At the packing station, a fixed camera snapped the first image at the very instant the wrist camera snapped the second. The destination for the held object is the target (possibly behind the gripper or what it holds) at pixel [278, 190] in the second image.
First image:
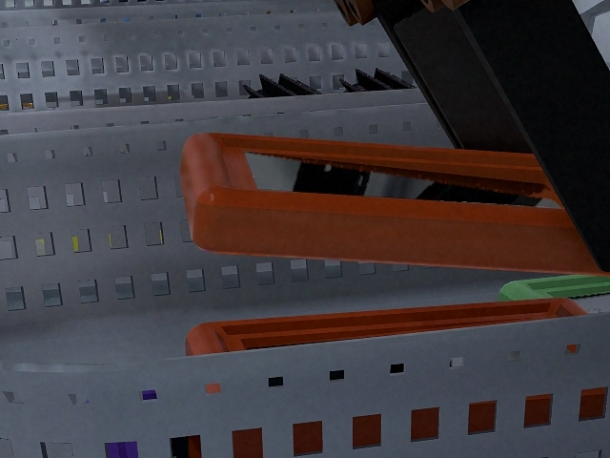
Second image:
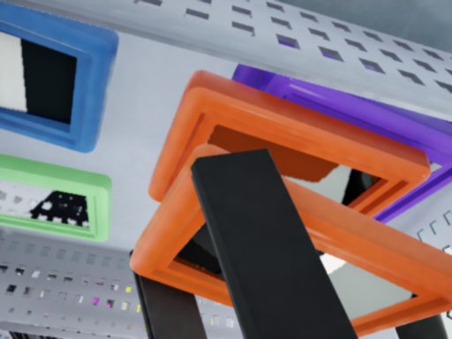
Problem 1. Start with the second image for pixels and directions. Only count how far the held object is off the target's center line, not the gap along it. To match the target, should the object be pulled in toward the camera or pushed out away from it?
Pushed out
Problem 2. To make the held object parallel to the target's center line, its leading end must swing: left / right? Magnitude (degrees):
left, 5 deg
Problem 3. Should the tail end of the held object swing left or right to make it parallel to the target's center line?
right
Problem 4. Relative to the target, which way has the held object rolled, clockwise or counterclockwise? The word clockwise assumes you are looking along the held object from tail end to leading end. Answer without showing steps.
clockwise
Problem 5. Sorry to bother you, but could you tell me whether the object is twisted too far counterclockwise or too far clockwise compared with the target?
Clockwise
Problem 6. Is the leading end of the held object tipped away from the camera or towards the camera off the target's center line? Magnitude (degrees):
away, 4 deg
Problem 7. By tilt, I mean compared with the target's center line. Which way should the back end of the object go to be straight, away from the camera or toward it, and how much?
Away from the camera, 4 degrees.
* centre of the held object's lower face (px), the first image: (406, 228)
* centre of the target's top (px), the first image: (415, 345)
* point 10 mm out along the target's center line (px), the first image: (414, 305)
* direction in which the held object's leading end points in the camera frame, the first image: [-0.09, 0.97, 0.22]
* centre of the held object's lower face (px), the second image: (288, 252)
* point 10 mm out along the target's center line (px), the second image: (279, 210)
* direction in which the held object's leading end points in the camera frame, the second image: [0.16, -0.73, 0.66]
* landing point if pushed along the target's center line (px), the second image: (285, 189)
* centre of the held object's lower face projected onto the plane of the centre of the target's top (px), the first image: (407, 348)
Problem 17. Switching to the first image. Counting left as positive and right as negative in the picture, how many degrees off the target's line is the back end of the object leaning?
-6°
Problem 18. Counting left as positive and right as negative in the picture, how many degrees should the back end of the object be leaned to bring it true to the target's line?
6°
